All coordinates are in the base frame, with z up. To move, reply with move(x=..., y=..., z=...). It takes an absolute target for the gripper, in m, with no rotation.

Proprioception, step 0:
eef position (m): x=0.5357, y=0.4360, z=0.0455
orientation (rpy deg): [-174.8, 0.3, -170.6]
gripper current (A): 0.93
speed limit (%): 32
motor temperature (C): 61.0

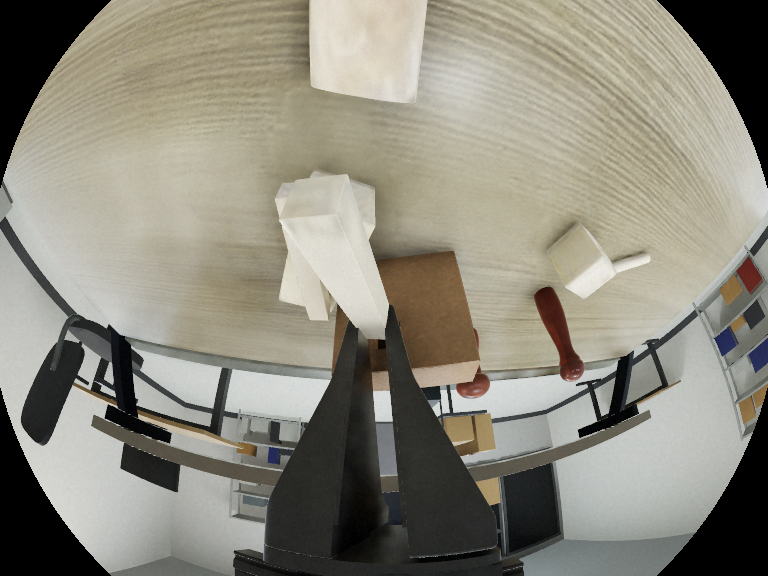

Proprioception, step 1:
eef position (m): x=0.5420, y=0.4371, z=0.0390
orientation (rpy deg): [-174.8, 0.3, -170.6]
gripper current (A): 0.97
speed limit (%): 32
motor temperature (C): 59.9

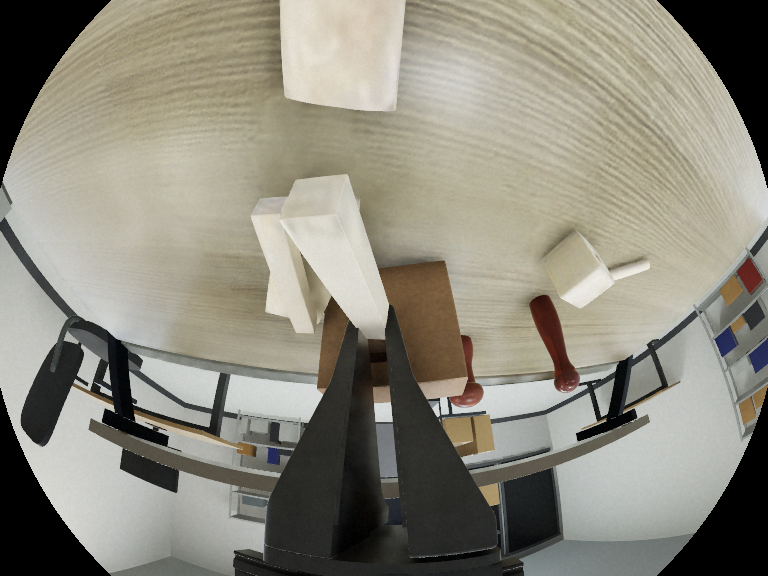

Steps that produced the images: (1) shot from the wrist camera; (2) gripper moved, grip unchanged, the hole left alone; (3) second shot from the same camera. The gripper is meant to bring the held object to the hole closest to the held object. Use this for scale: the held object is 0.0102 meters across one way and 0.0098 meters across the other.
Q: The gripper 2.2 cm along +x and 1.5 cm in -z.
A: move(x=0.5640, y=0.4371, z=0.0240)
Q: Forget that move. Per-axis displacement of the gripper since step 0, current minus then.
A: x=0.0063, y=0.0011, z=-0.0065
